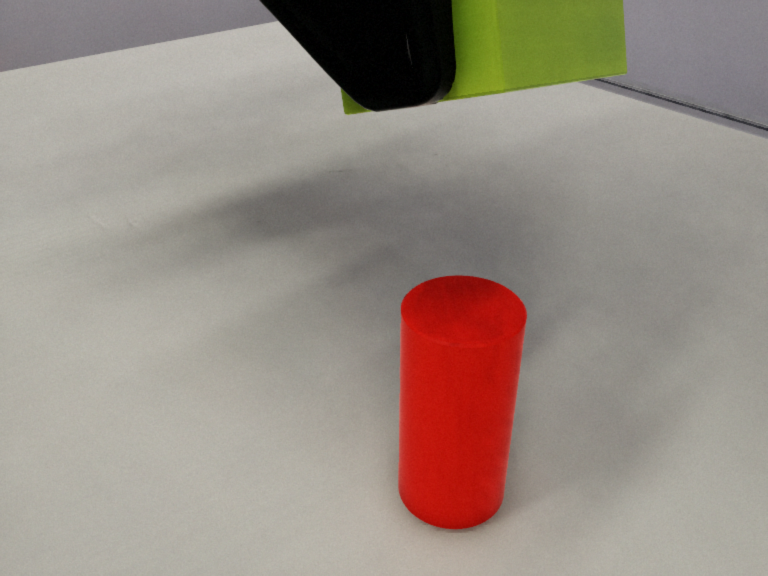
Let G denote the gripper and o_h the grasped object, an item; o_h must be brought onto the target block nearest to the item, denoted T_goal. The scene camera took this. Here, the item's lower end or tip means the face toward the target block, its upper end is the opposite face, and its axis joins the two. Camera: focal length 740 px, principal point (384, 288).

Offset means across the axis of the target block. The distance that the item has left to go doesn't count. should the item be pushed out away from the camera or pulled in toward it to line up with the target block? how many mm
pushed out away from the camera, 2 mm
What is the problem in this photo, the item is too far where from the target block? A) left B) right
B
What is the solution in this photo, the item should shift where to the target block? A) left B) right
A
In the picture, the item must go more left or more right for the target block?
More left
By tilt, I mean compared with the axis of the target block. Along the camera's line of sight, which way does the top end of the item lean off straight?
Away from the camera
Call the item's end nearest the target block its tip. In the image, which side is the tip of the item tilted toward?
Right
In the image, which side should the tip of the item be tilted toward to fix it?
Left
